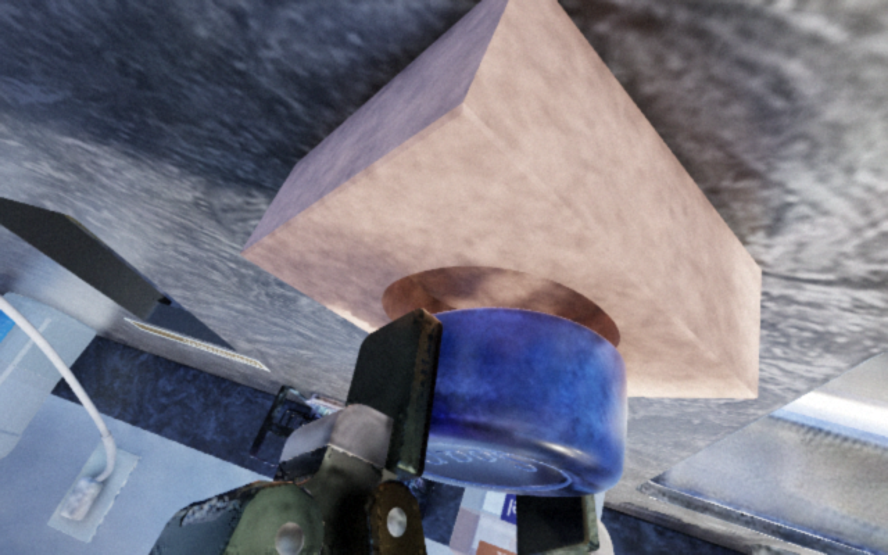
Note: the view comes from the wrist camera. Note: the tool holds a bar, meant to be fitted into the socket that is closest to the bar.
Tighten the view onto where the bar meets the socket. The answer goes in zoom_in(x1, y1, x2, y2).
zoom_in(320, 105, 770, 555)
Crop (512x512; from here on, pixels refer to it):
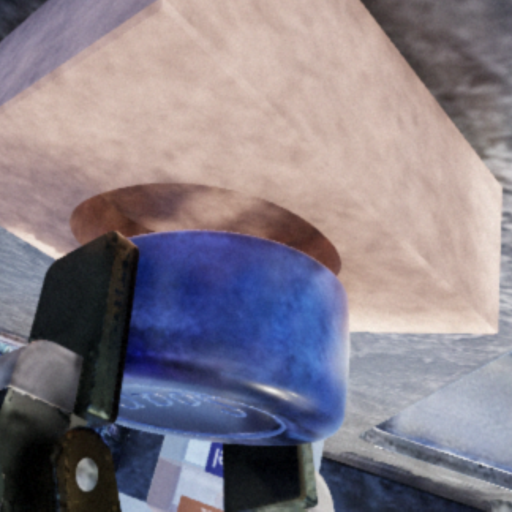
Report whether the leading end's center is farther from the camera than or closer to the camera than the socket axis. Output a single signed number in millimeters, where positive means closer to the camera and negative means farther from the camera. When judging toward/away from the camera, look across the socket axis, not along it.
3
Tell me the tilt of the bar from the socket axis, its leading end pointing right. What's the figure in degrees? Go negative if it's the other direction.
-5.3
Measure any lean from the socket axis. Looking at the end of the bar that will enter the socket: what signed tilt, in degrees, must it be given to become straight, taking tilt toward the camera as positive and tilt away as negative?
3.8°
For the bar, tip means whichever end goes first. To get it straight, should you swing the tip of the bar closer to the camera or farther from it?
closer
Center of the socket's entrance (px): [190, 250]
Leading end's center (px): [193, 289]
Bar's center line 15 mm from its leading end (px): [182, 349]
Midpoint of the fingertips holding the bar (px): [182, 295]
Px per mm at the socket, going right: 3.9
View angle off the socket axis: 66.7°
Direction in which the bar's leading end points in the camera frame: [0.23, -0.82, 0.52]
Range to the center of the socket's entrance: 14.4 cm
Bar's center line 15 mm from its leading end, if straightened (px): [175, 348]
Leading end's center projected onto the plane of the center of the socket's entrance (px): [205, 249]
